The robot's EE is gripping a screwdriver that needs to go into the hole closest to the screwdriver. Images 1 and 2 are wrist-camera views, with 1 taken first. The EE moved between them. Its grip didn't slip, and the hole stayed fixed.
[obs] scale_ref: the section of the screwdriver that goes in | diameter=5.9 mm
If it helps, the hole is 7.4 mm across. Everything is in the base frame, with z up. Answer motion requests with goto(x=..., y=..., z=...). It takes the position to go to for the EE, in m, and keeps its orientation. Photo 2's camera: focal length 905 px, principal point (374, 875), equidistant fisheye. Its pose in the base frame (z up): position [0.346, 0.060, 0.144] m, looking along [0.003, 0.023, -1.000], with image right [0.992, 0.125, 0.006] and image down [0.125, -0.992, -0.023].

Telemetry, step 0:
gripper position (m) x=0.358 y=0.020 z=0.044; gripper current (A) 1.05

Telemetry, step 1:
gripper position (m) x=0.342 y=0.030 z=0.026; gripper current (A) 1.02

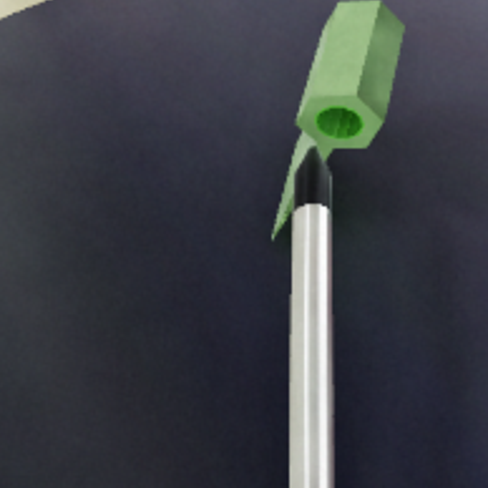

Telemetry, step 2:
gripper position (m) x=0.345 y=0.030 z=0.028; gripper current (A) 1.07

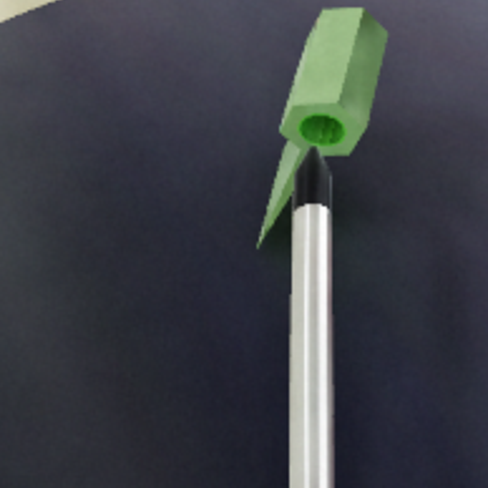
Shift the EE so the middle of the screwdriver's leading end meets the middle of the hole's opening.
goto(x=0.345, y=0.038, z=0.026)
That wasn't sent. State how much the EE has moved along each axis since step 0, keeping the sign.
x=-0.013 y=0.010 z=-0.016
